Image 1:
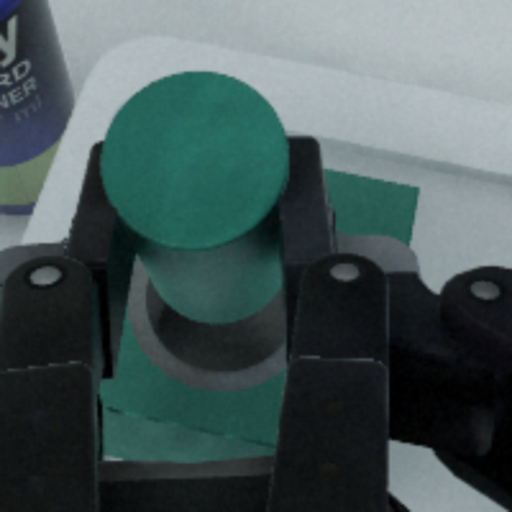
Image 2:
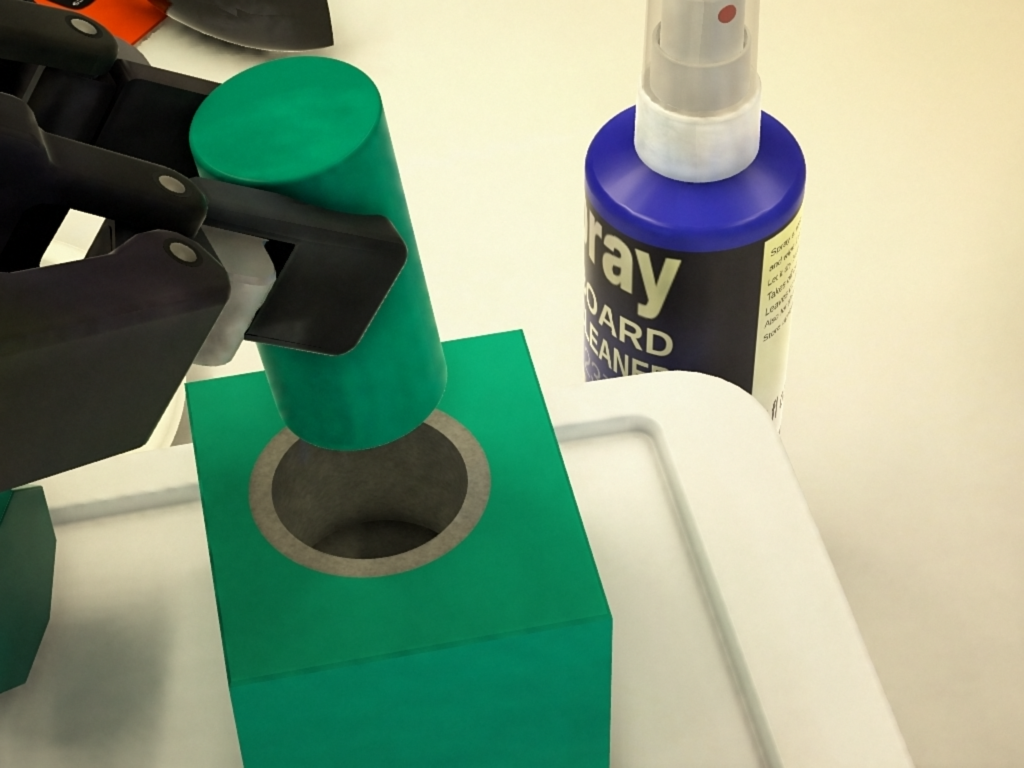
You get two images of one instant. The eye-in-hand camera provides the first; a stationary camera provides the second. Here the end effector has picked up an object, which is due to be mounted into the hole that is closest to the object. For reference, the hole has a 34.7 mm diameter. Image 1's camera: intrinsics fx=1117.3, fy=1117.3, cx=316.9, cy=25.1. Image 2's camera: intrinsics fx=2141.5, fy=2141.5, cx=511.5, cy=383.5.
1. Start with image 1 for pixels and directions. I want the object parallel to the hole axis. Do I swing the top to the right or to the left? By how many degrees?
Right, 2°

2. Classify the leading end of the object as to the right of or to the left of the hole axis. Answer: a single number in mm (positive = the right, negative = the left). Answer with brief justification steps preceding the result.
Leading end at (219, 251), hole at (224, 292)
Gap along the axis ≈ 23.8 mm
Pushed straight in, it lands at (223, 290)
Its miss has a component of 1.4 px to the left
Scale that way ≈ 4.54 px/mm
Offset = 1.4 / 4.54 = 0.3 mm
=> -0.3

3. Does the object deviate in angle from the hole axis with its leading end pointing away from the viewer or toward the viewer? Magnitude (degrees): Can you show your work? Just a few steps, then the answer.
If it were straight, the object would be seen about 21° from end-on
It's seen about 14° from end-on
Its top leans 21 - 14 = 7° toward the viewer, so its leading end points away from the viewer
=> Away, 7°
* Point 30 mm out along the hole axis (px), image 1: (220, 242)
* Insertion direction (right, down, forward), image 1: [-0.04, 0.54, 0.84]
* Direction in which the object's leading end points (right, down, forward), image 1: [-0.02, 0.43, 0.90]
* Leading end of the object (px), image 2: (362, 387)
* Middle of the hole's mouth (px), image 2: (369, 483)
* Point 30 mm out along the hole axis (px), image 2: (357, 363)
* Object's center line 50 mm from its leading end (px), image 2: (298, 165)
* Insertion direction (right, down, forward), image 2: [0.02, 0.70, 0.71]
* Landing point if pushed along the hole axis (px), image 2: (371, 481)
